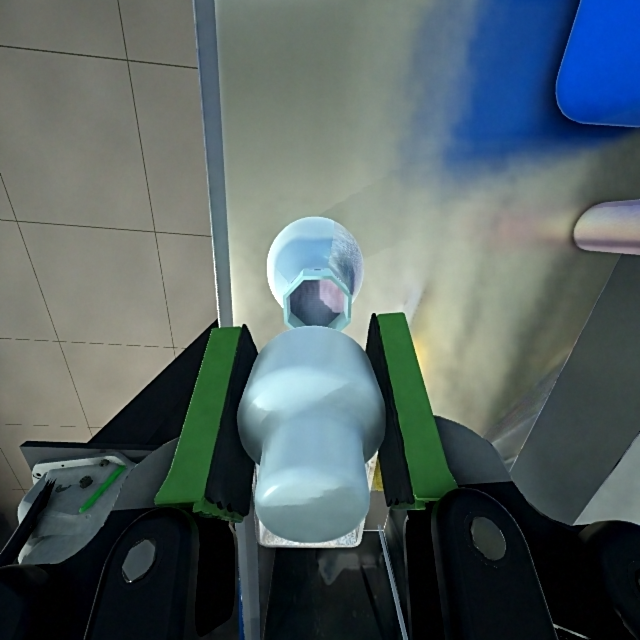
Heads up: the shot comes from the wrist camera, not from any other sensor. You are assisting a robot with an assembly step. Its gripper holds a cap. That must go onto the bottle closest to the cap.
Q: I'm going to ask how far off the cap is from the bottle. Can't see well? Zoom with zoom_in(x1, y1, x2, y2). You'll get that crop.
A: zoom_in(110, 190, 490, 570)
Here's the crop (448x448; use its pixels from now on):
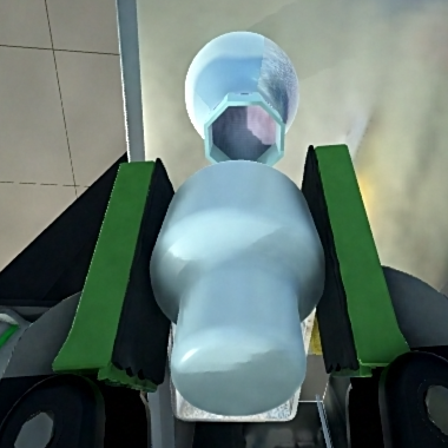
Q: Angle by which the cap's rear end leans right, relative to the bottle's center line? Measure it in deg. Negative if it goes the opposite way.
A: 0
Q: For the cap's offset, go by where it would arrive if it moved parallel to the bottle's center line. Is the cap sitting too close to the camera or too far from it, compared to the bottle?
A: Too far
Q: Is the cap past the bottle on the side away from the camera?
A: Yes
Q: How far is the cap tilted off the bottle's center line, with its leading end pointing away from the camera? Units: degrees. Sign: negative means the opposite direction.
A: -1
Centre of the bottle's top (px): [244, 141]
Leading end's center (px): [239, 220]
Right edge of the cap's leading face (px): [307, 218]
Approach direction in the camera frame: [-0.03, -0.36, 0.93]
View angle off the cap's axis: 36°
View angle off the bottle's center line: 19°
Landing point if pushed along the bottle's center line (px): [239, 169]
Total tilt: 1°
